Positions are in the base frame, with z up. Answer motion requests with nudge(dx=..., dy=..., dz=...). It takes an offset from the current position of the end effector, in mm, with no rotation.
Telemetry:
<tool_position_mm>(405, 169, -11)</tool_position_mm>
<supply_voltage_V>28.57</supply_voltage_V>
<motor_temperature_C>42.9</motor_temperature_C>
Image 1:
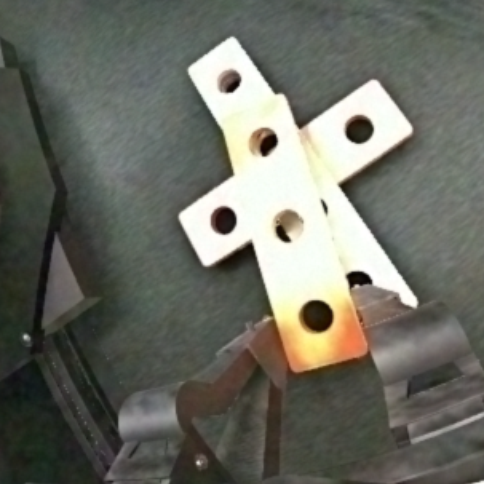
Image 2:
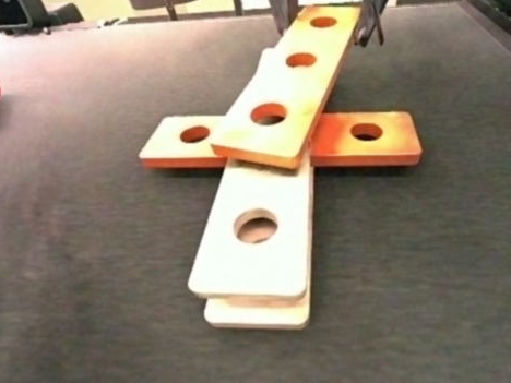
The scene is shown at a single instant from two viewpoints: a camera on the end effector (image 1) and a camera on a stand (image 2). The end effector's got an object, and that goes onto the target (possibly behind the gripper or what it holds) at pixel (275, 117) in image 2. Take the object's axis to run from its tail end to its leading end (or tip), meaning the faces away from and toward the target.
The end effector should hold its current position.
nudge(dx=0, dy=0, dz=0)
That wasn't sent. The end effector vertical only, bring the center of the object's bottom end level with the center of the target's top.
nudge(dx=0, dy=0, dz=-8)
